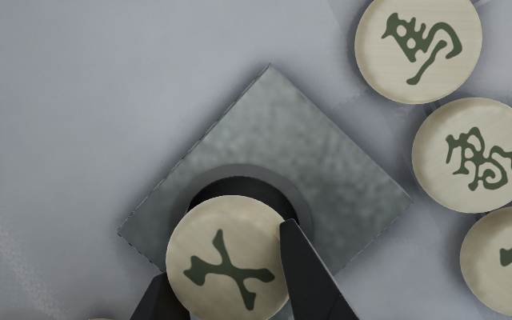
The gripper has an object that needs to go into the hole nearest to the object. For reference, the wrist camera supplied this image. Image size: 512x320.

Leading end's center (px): (237,251)
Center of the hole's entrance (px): (240,233)
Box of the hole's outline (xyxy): [182, 176, 299, 287]
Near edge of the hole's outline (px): (251,177)
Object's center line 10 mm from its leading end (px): (230,266)
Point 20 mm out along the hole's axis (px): (235,259)
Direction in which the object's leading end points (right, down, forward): [0.15, -0.24, 0.96]
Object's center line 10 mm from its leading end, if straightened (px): (234,266)
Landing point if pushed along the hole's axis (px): (241,228)
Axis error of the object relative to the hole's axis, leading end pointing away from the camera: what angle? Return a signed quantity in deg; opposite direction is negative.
-2
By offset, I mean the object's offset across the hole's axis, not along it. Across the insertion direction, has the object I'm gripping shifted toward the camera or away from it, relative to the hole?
It has shifted toward the camera.
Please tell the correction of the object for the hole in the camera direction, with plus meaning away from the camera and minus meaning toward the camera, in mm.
+1.6 mm
